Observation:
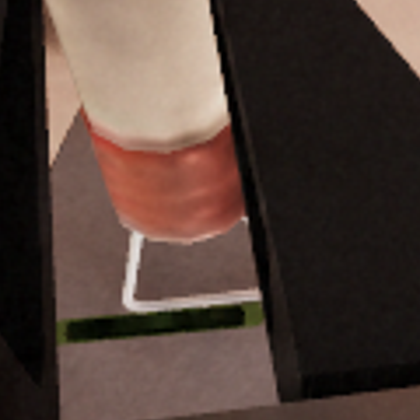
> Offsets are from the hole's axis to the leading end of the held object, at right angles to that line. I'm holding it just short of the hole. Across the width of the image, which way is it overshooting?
To the right.
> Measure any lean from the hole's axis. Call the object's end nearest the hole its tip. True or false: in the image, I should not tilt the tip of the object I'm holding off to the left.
False
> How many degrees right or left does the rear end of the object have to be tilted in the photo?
3° right.
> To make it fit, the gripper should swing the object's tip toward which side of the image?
Left
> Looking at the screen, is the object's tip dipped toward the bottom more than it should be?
Yes
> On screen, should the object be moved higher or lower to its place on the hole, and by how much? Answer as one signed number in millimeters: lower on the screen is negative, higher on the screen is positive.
-3.0 mm
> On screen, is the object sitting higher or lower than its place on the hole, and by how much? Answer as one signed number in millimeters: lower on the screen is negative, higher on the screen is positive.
+3.0 mm
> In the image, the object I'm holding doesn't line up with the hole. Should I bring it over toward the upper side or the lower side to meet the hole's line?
lower
